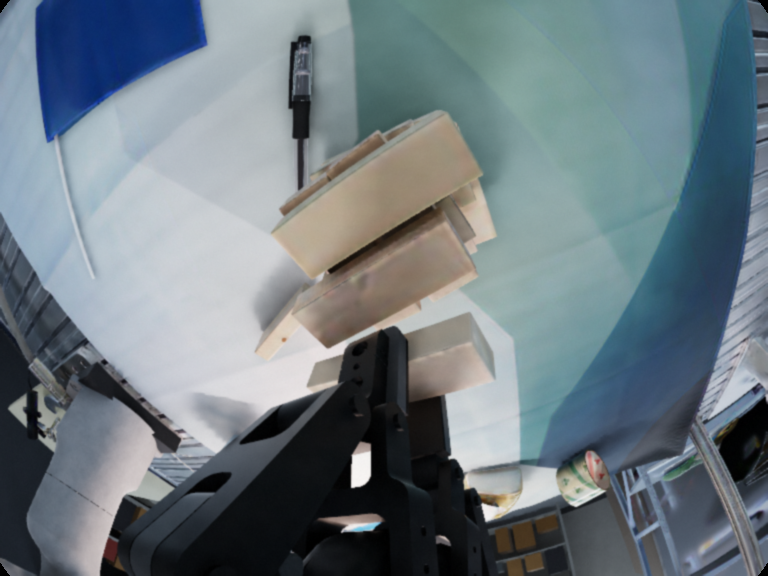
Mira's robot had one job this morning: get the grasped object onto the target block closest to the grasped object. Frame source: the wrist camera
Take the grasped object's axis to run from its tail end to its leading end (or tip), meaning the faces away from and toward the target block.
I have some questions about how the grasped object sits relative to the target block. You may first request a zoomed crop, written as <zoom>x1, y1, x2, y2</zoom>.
<zoom>250, 220, 580, 550</zoom>
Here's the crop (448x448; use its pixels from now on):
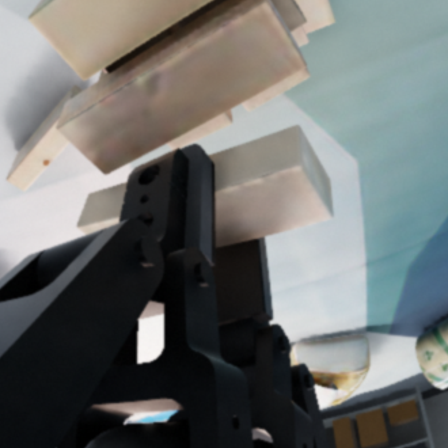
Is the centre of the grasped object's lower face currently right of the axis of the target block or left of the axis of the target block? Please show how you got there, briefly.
Leading end at [201, 188], target block at [174, 100]
Gap along the axis ≈ 10.2 mm
Pushed straight on, it lands at [200, 166]
Its miss has a component of 25.2 px right
Scale that way ≈ 3.26 px/mm
Offset = 25.2 / 3.26 = 7.7 mm
Final answer: right
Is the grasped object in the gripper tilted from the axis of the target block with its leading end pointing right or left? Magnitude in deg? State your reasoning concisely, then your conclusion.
Leading end at [201, 188]
10 mm back along its center line: [196, 214]
If it were straight, that would be at [202, 213]
The difference has a component of 5.2 px left
At about 3.42 px/mm, that's 5.2 / 3.42 = 1.5 mm
Its tail end leans asin(1.5 / 10) = 9° that way, so its leading end points right
Final answer: right, 9°
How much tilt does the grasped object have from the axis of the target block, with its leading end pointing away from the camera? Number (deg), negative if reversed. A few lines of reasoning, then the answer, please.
Leading end at [201, 188]
10 mm back along its center line: [196, 214]
If it were straight, that would be at [202, 213]
The difference has a component of 1.6 px away from the camera
At about 2.2 px/mm, that's 1.6 / 2.2 = 0.7 mm
Its tail end leans asin(0.7 / 10) = 4° that way, so its leading end points toward the camera
Final answer: -4
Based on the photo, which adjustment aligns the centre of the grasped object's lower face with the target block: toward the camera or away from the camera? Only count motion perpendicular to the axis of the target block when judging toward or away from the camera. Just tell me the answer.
toward
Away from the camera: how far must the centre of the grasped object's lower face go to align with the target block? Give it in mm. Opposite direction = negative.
-26.3
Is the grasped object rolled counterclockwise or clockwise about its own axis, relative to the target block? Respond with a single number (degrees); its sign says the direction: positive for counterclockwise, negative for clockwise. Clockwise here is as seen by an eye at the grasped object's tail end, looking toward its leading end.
-2
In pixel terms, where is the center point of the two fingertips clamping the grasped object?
[203, 212]
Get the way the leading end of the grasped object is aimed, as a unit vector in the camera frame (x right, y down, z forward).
[0.16, -0.61, 0.78]
